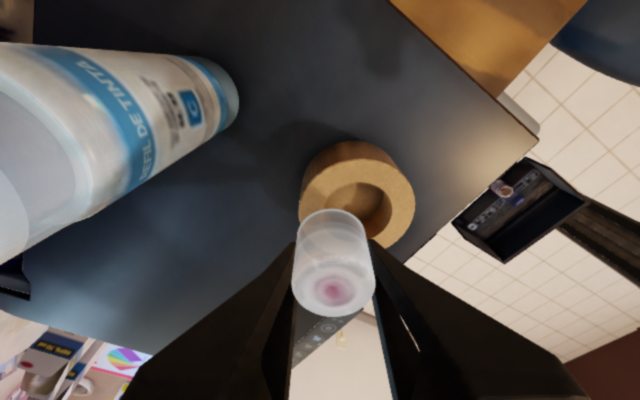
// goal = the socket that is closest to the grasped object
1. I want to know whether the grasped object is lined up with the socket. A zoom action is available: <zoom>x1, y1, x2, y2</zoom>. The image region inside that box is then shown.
<zoom>230, 120, 430, 320</zoom>
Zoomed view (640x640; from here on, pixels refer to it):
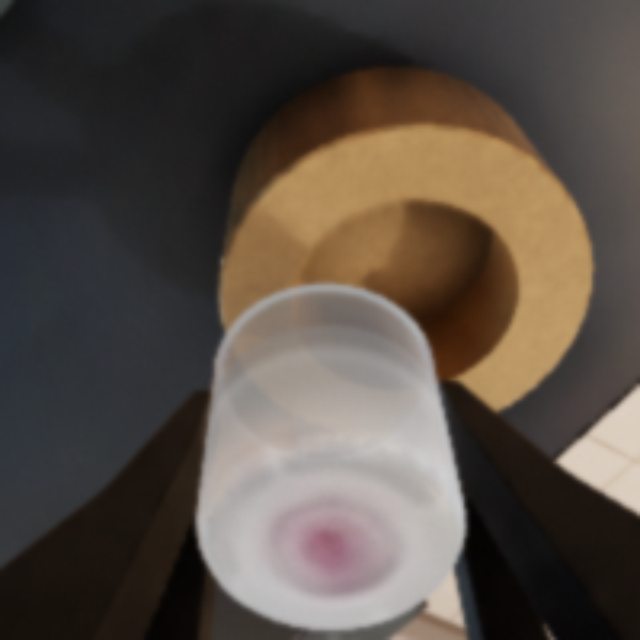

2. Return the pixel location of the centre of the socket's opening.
(404, 302)

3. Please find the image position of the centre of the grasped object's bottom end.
(323, 378)

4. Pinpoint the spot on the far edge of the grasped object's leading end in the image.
(339, 463)

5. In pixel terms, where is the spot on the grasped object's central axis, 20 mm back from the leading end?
(327, 463)

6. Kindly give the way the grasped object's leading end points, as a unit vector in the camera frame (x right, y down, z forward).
[0.02, -0.44, 0.90]

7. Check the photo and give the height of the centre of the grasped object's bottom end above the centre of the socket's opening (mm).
13

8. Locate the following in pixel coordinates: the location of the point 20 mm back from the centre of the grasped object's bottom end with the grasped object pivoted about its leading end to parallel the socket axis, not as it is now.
(329, 470)

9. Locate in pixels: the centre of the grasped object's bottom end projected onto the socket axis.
(415, 348)

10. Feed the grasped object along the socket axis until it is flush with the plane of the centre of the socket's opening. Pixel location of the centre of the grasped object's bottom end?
(320, 330)

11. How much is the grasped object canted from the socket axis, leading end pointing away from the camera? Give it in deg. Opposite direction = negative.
4

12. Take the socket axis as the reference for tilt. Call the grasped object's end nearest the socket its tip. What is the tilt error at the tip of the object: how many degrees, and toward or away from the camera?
4° away from the camera

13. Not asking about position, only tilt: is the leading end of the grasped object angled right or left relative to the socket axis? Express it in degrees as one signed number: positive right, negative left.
0

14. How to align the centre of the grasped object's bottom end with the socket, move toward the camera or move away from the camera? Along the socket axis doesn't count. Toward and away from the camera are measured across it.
toward

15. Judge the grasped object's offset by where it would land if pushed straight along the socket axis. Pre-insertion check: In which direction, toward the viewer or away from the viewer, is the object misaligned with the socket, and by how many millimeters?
Away from the viewer, 3 mm
